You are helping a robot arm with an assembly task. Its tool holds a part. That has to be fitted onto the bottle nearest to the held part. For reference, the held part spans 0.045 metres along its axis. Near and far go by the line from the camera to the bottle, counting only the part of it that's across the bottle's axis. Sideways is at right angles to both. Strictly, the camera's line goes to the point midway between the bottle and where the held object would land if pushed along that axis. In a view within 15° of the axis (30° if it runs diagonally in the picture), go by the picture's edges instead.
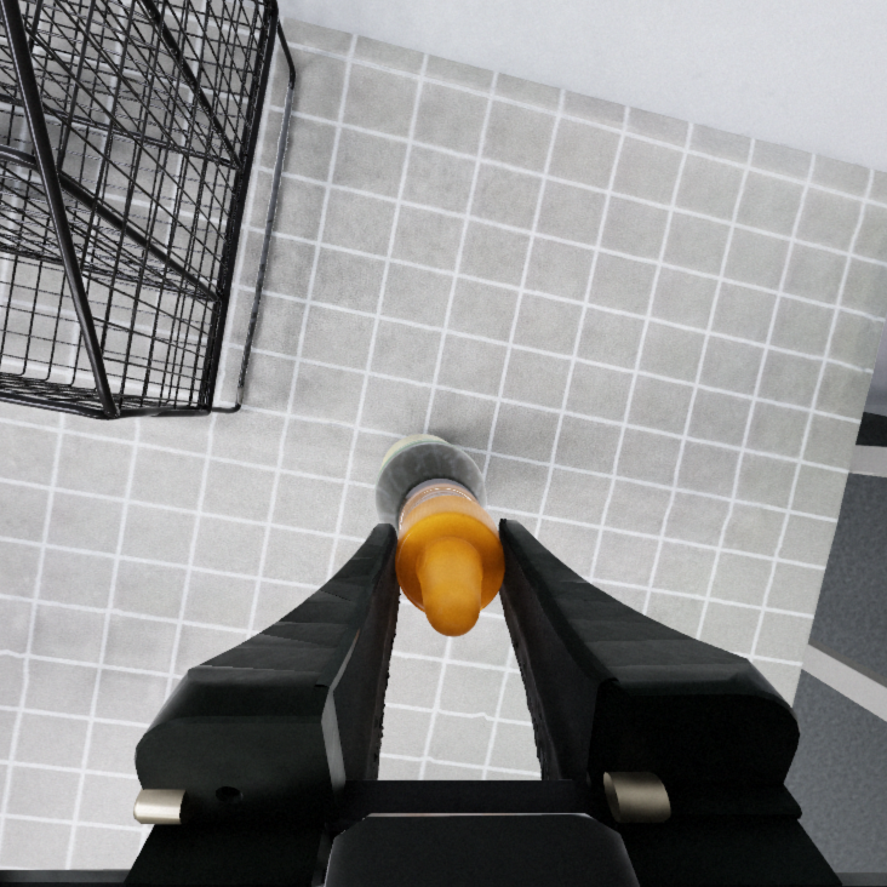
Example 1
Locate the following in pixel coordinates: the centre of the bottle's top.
(443, 529)
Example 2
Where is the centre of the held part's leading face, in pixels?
(448, 544)
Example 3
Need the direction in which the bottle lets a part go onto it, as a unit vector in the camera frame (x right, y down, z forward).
[-0.07, -0.06, 1.00]
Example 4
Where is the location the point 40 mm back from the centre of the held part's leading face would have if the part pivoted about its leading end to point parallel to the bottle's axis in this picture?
(473, 607)
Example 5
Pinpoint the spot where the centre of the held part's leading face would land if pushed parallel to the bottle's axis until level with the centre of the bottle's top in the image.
(442, 528)
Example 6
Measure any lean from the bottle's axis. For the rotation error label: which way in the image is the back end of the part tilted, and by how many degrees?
Left, 6°
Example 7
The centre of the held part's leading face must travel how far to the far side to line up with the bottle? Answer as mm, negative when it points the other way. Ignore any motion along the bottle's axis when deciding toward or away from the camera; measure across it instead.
0.5
